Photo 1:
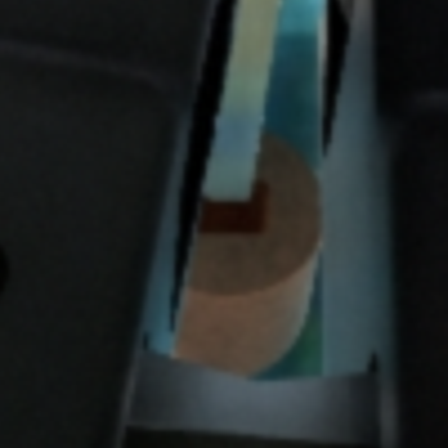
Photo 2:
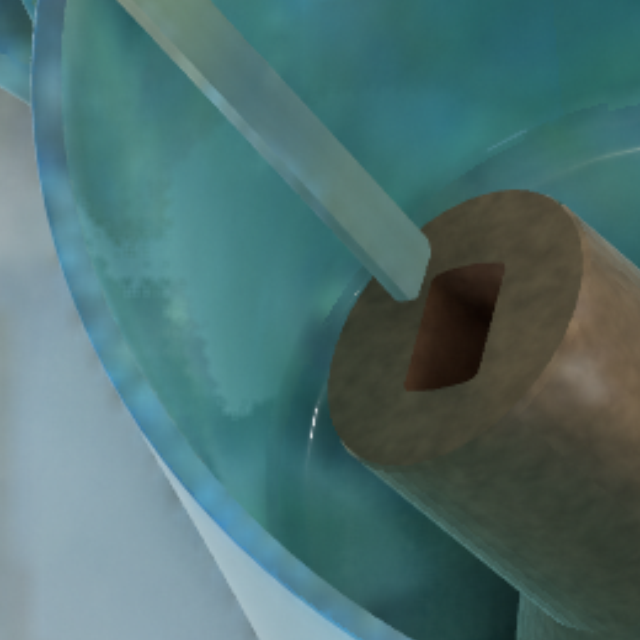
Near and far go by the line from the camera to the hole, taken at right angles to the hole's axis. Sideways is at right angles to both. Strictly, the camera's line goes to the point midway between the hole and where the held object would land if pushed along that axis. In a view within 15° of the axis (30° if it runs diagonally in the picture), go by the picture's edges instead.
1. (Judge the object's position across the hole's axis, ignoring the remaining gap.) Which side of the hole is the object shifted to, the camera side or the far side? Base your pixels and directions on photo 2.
The camera side, 1.6 mm.
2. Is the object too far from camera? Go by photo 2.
No
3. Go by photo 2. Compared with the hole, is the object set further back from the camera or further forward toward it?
Further forward
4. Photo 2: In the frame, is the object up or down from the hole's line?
It's up from the line in the frame.
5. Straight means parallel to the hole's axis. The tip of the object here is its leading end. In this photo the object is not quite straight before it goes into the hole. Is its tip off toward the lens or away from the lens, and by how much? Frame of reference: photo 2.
Away from the lens, 7.7°
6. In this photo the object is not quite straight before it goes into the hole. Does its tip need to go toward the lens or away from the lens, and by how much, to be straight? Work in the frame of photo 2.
Toward the lens, 7.7°
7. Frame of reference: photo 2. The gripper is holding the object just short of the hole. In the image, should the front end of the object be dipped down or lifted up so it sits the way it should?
up
